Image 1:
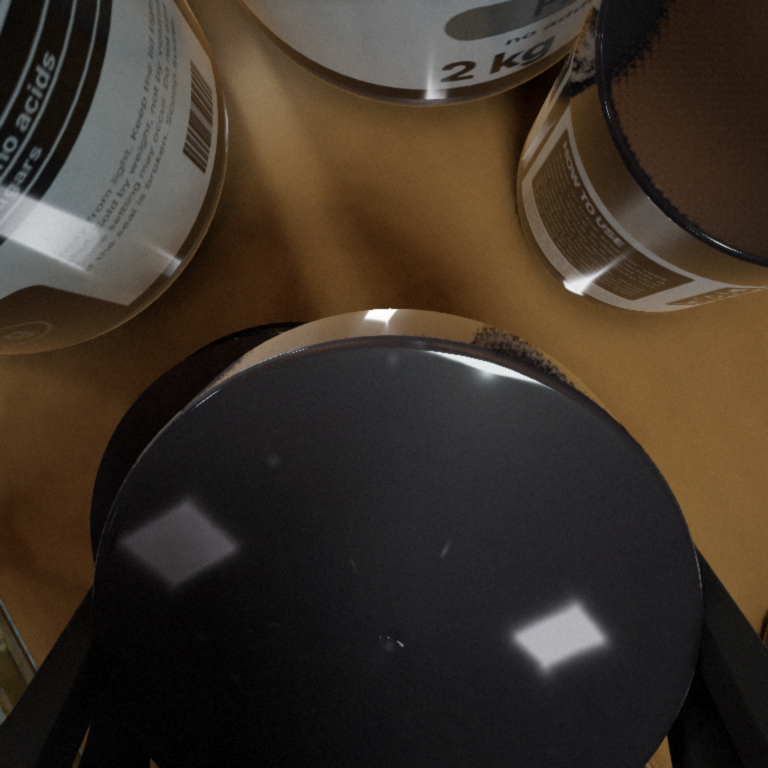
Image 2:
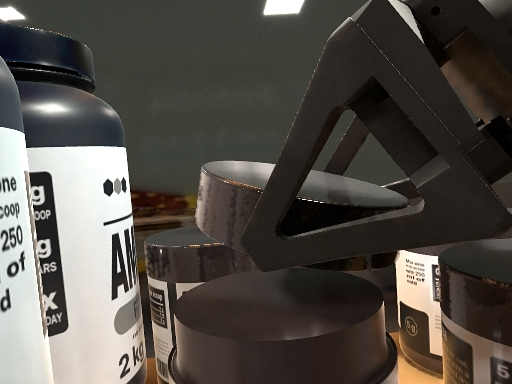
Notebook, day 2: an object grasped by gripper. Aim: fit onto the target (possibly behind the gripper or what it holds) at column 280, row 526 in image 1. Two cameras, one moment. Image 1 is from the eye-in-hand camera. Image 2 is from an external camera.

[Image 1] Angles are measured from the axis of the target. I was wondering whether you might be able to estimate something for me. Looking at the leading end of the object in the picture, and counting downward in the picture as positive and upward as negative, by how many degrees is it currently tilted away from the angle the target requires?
-14°

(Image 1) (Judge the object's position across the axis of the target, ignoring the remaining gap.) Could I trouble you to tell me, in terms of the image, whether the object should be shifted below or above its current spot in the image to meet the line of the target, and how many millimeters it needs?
Above, 0.8 mm

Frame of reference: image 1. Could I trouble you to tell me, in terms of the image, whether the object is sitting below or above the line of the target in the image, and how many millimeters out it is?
Below, 0.8 mm

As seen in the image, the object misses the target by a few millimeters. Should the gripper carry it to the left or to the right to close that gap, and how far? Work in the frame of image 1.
To the left, 25.2 mm

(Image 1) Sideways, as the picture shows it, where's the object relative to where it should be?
Too far right
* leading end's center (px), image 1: (395, 557)
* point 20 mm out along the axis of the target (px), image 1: (261, 550)
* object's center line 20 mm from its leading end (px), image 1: (393, 621)
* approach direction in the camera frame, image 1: [0.03, -0.01, 1.00]
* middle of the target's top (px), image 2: (277, 295)
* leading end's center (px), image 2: (295, 231)
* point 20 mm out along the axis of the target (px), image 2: (273, 247)
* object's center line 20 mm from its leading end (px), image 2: (302, 189)
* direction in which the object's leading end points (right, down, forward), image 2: [-0.16, 0.97, 0.19]
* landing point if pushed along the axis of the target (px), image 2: (298, 277)
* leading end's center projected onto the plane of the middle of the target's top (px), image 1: (397, 531)

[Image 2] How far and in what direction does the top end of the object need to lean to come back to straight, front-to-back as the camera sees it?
5° away from the camera
